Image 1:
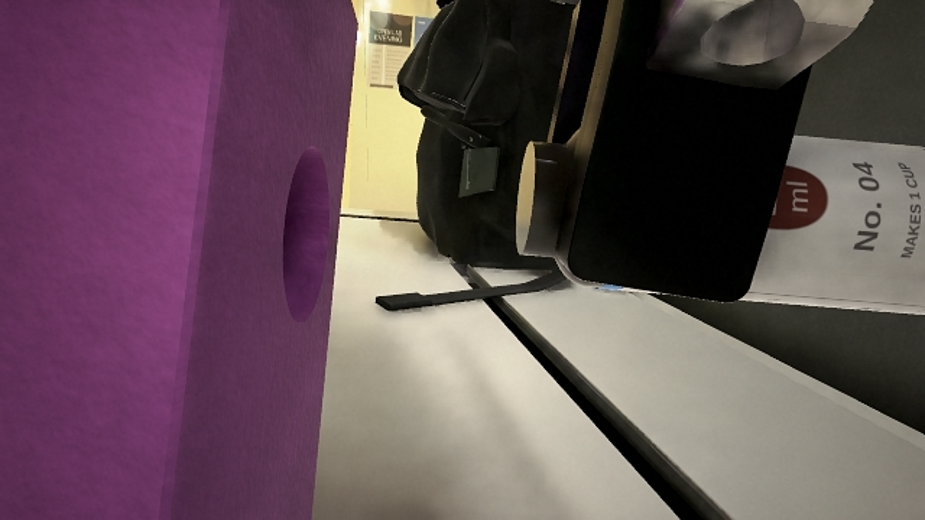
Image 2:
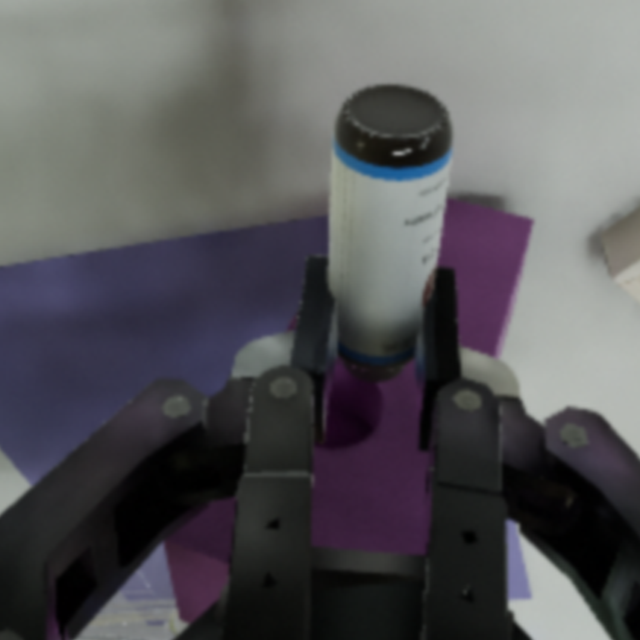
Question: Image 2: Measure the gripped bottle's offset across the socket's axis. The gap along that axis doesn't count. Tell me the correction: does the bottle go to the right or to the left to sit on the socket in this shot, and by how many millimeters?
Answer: To the left, 10.1 millimeters
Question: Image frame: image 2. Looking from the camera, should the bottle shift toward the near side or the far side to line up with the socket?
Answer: Far side
